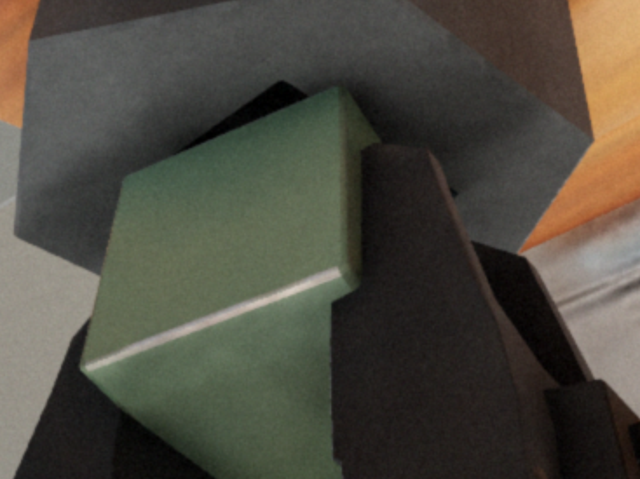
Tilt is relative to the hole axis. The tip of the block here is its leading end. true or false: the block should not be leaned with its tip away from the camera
true
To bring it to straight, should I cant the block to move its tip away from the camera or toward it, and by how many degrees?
Tip toward the camera, 12°
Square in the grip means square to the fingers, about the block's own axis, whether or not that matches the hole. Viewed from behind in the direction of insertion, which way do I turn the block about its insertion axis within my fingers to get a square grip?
Anticlockwise
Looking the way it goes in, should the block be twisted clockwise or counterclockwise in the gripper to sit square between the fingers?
It should be twisted counterclockwise in the gripper.
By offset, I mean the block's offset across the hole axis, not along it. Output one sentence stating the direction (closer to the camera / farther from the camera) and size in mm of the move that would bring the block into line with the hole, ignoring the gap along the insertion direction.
Move it 2.5 mm farther from the camera.
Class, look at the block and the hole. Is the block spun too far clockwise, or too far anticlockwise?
clockwise
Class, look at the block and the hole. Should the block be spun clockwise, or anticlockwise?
anticlockwise
